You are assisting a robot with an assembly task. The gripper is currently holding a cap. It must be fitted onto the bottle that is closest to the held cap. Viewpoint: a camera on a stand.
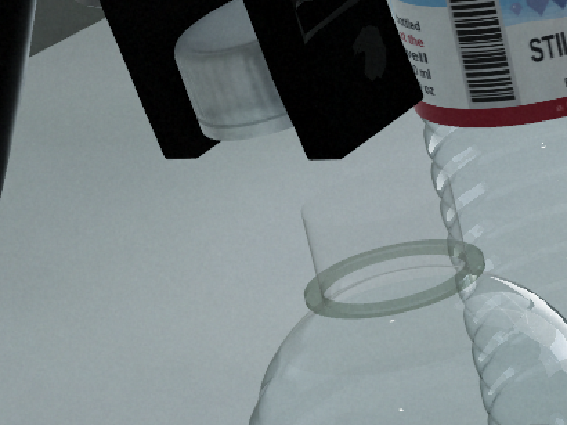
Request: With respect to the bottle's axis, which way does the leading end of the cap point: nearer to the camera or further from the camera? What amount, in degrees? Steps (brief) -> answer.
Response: Leading end at [284, 98]
10 mm back along its center line: [263, 42]
If it were straight, that would be at [270, 39]
The difference has a component of 0.5 px nearer to the camera
At about 1.82 px/mm, that's 0.5 / 1.82 = 0.3 mm
Its upper end leans asin(0.3 / 10) = 2° that way, so its leading end points further from the camera
Final answer: further, 2°
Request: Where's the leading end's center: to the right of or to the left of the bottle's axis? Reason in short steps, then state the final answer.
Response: Leading end at [284, 98], bottle at [393, 273]
Gap along the axis ≈ 34.3 mm
Pushed straight on, it lands at [331, 298]
Its miss has a component of 65.3 px to the left
Scale that way ≈ 6.23 px/mm
Offset = 65.3 / 6.23 = 10.5 mm
Final answer: left
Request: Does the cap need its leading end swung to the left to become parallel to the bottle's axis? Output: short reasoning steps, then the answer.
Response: Leading end at [284, 98]
10 mm back along its center line: [263, 42]
If it were straight, that would be at [270, 39]
The difference has a component of 8.0 px to the left
At about 6.37 px/mm, that's 8.0 / 6.37 = 1.3 mm
Its upper end leans asin(1.3 / 10) = 7° that way, so its leading end points to the right
Final answer: yes
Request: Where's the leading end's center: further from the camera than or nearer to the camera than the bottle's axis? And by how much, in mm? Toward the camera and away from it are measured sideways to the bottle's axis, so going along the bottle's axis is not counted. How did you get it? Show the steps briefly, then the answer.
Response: Leading end at [284, 98], bottle at [393, 273]
Gap along the axis ≈ 34.3 mm
Pushed straight on, it lands at [331, 298]
Its miss has a component of 10.0 px nearer to the camera
Scale that way ≈ 2.09 px/mm
Offset = 10.0 / 2.09 = 4.8 mm
Final answer: nearer, 4.8 mm
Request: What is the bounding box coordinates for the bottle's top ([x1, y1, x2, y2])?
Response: [304, 237, 483, 310]
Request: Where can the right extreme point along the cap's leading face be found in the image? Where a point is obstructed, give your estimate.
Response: [369, 67]
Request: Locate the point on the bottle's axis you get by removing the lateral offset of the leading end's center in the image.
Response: [347, 74]
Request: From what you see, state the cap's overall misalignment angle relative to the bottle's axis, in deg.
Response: 7°
